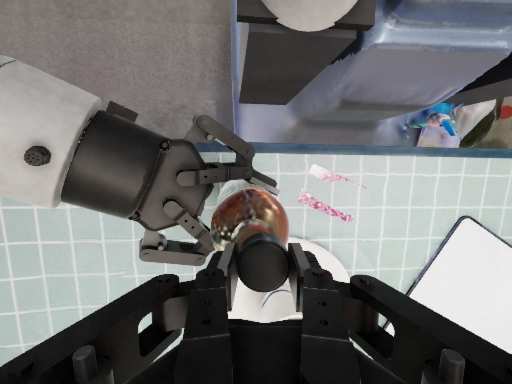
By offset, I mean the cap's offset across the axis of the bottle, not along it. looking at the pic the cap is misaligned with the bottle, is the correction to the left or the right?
to the left
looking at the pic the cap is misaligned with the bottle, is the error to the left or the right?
to the right
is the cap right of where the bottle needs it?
yes
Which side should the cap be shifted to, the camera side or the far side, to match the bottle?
The camera side, 4.5 mm.
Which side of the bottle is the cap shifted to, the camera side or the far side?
The far side, 4.5 mm.
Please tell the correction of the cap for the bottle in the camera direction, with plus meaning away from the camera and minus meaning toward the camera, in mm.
-4.5 mm
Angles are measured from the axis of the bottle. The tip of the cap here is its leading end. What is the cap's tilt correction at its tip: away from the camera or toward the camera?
The tip needs 4° toward the camera.
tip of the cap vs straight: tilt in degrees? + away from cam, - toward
+4°
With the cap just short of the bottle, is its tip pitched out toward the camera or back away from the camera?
Back away from the camera
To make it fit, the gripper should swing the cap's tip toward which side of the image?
Left
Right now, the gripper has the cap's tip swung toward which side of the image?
Right
